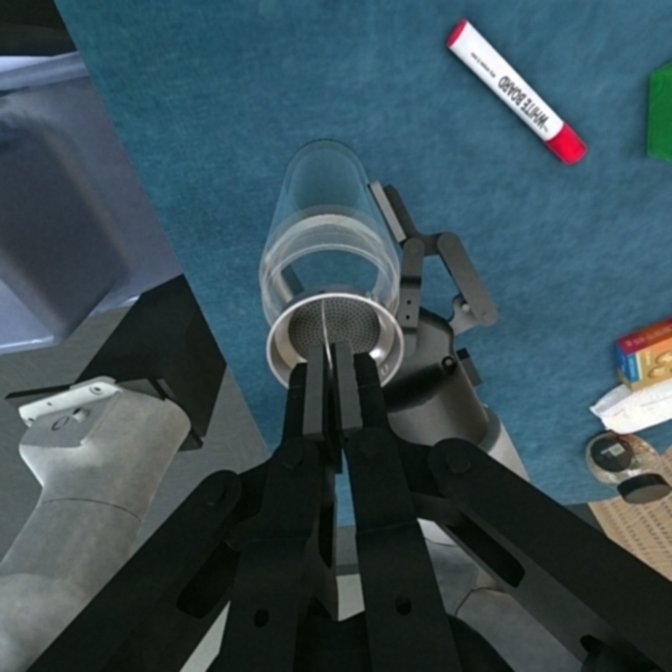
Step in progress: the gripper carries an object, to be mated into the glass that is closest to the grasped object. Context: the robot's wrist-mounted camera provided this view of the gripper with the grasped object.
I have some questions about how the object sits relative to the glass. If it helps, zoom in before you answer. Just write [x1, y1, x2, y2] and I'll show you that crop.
[200, 170, 460, 430]
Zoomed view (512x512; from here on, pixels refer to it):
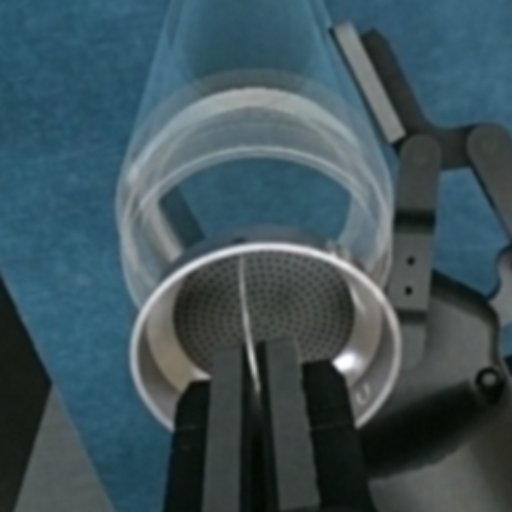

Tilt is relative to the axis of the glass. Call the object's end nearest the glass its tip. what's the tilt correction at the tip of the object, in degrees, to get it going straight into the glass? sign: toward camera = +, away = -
+5°

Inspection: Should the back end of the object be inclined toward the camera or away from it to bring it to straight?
The back end should be inclined 5° away from the camera.

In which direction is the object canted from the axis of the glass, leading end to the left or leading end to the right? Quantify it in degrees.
0°

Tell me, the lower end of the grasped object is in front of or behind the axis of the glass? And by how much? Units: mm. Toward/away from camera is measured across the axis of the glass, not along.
1 mm in front
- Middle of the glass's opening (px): [257, 270]
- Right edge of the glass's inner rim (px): [378, 264]
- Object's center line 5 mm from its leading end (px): [265, 334]
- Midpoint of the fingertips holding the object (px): [266, 403]
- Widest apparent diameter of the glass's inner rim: 244 px
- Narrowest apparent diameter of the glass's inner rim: 199 px
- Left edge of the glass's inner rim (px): [136, 276]
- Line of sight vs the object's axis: 35°
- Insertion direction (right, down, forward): [-0.04, -0.64, 0.77]
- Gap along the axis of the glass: 19 mm
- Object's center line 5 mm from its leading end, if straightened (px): [265, 335]
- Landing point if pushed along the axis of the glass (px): [261, 268]
